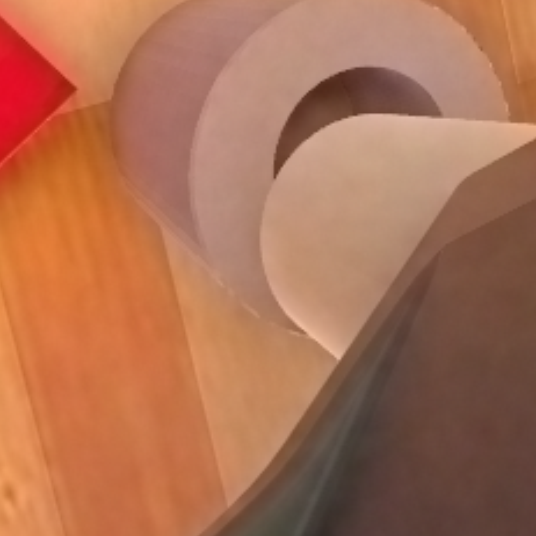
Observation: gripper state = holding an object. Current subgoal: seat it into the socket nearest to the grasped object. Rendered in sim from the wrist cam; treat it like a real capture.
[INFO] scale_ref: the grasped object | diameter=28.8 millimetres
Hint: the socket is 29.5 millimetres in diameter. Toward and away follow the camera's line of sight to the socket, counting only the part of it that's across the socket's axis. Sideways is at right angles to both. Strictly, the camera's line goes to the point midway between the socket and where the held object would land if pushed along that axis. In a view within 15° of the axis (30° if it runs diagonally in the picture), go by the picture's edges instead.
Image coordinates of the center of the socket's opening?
(366, 163)
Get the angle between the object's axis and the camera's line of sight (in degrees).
21
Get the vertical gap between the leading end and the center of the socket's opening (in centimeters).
2.26
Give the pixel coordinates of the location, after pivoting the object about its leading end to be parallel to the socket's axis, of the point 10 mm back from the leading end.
(406, 247)
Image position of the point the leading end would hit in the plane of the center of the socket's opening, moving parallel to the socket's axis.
(307, 193)
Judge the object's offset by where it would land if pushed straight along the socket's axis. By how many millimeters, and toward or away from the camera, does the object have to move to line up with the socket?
6.8 mm away from the camera.
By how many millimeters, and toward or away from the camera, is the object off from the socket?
6.8 mm toward the camera.
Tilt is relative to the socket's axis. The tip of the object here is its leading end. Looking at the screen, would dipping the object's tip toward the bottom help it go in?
No
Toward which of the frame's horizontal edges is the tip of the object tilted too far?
Toward the bottom edge
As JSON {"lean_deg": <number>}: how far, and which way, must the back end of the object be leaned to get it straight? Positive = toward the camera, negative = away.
{"lean_deg": -7}
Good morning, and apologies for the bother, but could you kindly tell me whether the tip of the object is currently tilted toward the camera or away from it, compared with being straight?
Away
